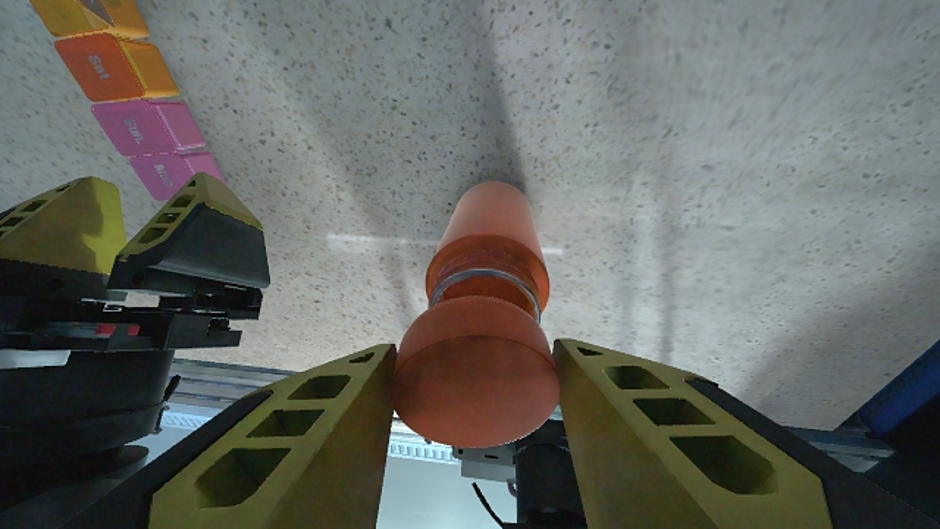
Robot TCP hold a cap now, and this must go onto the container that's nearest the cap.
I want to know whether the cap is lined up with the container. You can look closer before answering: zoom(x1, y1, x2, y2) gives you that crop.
zoom(330, 160, 600, 430)
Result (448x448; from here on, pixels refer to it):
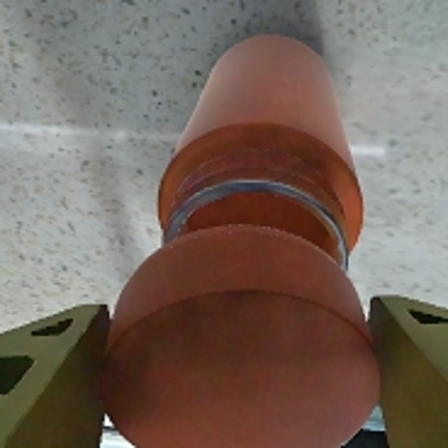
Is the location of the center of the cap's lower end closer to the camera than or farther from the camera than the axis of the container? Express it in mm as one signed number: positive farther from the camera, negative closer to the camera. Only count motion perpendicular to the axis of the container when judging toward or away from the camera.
8.5
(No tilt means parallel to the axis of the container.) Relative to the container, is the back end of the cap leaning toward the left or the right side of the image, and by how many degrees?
Toward the right side, 7 degrees
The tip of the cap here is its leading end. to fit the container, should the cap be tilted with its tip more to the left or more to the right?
right
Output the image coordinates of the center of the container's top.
(253, 263)
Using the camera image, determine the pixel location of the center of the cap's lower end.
(237, 321)
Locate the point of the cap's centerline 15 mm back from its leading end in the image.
(240, 382)
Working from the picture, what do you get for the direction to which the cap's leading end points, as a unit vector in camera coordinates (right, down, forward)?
[-0.02, -0.47, 0.88]
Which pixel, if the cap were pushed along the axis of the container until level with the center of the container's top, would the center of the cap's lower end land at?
(241, 290)
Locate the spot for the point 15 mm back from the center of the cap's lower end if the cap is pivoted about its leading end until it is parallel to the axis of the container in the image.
(230, 383)
